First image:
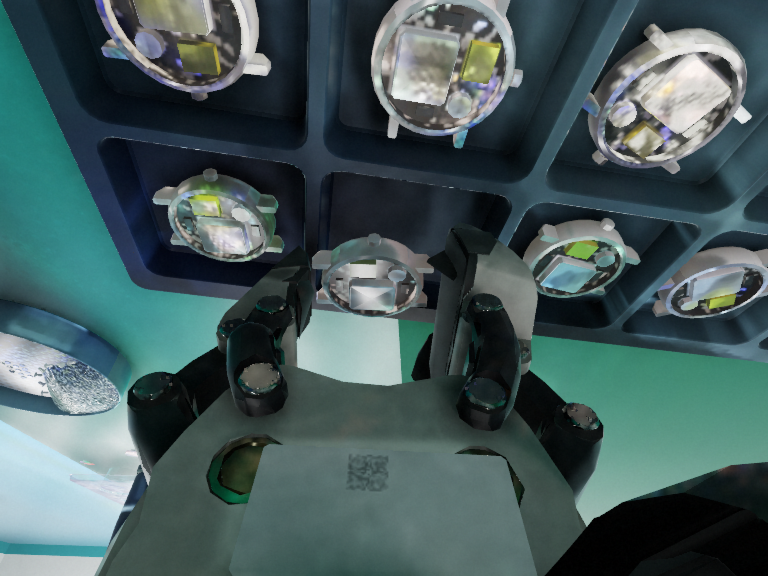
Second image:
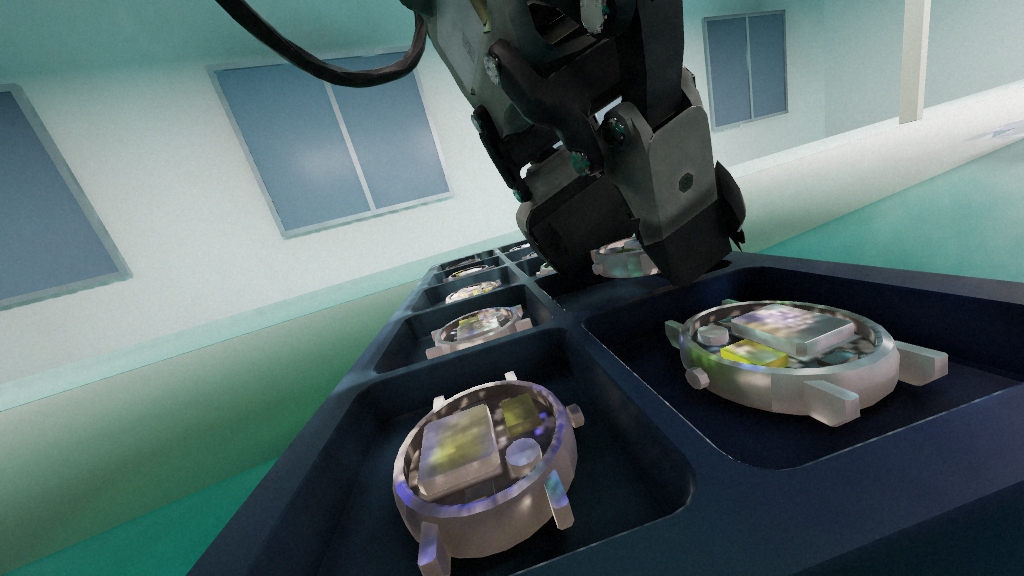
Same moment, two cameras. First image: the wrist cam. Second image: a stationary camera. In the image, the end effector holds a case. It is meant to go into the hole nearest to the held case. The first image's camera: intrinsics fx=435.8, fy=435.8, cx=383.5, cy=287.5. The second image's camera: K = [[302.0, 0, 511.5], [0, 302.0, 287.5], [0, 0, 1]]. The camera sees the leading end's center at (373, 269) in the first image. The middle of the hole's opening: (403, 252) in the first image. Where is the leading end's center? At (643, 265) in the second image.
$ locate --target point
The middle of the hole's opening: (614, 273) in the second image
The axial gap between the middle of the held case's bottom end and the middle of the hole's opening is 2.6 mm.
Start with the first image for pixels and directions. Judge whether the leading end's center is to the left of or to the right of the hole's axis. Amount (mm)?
left, 10.9 mm
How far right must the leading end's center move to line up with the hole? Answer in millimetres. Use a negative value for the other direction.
10.9
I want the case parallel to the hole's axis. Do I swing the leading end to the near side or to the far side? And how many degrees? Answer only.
far side, 0.2°
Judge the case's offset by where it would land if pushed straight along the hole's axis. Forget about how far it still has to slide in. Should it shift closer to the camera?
Yes
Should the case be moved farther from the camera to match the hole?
No
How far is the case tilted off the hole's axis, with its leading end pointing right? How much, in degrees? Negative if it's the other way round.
-1.4
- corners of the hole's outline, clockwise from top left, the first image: (322, 169), (516, 198), (460, 312), (316, 294)
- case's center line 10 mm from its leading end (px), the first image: (372, 289)
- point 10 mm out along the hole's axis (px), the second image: (610, 251)
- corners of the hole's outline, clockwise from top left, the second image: (532, 280), (641, 247), (739, 262), (571, 315)
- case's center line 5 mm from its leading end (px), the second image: (641, 254)
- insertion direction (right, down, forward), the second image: [0.26, 0.93, 0.25]
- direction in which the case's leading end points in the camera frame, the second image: [0.26, 0.94, 0.22]
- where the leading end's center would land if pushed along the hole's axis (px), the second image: (644, 271)
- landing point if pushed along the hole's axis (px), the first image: (373, 263)
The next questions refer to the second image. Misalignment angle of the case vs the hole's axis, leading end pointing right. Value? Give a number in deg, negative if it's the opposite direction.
0.6
